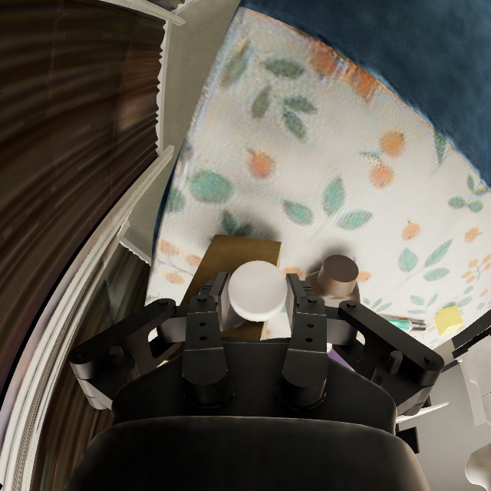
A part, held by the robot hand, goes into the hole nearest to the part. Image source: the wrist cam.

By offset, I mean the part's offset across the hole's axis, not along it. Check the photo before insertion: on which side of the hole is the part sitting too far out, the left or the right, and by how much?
The right, 23.9 mm
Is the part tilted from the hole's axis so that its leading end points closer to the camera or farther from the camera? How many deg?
farther, 20.4 degrees
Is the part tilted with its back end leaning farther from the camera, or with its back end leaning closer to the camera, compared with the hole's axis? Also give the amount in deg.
closer, 20.4 degrees
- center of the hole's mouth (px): (223, 303)
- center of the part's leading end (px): (257, 293)
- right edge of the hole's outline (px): (251, 300)
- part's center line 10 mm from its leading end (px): (257, 289)
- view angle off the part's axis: 15.7 degrees
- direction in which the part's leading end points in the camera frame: [0.05, 0.45, 0.89]
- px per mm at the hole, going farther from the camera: 1.2
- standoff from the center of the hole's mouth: 9.4 mm
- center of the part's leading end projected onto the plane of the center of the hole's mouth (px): (257, 301)
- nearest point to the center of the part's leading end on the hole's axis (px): (221, 295)
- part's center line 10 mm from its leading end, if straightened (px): (257, 284)
